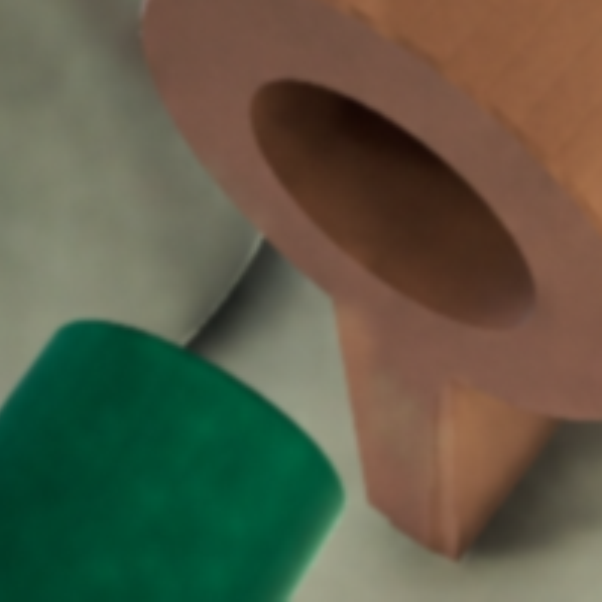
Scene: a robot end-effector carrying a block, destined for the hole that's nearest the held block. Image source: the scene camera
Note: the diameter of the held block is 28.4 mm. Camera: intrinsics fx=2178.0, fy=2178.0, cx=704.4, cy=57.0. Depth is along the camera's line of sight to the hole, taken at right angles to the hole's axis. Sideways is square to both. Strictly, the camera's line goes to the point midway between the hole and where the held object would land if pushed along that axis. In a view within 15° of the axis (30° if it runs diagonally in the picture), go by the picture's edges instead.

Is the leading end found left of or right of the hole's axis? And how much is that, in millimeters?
Left, 0.5 mm
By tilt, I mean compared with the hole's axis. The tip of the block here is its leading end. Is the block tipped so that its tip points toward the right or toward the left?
Its tip points toward the left.
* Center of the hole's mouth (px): (390, 209)
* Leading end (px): (205, 417)
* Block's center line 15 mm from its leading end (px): (102, 570)
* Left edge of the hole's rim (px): (253, 93)
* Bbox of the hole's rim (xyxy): [250, 79, 536, 330]
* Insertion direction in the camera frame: [0.54, -0.68, 0.50]
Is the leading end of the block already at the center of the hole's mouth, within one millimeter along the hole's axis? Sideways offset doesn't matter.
No
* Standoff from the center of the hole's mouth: 25.1 mm
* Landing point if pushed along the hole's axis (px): (387, 204)
